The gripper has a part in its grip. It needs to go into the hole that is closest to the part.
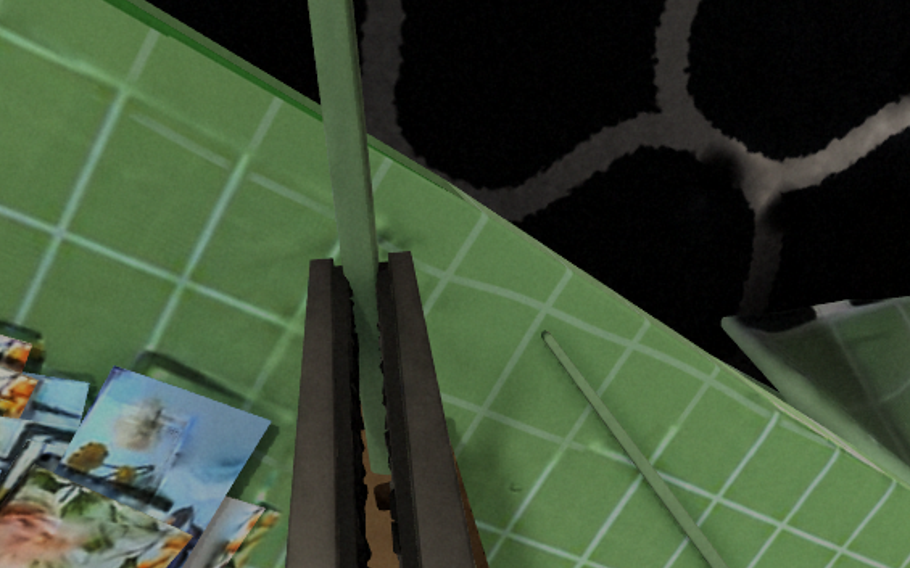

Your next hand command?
Swing the part's rear end 2° towards the camera, pivoting on its leading end. Turn it 20° counterclockwise, as seen from its rear end. Shift the part 2.8 mm away from the camera. Then guide it straight in.
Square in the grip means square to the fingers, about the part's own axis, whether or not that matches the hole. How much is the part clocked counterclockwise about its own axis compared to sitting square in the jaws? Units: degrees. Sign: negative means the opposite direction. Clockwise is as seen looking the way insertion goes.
-12
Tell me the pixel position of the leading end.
[384, 464]
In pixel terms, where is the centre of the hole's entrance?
[389, 495]
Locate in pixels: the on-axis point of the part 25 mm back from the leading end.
[378, 418]
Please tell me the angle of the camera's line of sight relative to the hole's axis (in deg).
19
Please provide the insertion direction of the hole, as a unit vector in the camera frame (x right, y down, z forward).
[0.05, 0.69, 0.72]
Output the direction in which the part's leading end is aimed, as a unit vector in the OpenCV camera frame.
[0.06, 0.71, 0.70]
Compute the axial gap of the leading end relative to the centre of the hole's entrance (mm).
31.2
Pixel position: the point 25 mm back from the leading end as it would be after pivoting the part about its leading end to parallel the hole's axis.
[380, 422]
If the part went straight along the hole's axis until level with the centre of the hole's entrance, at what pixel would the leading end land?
[387, 505]
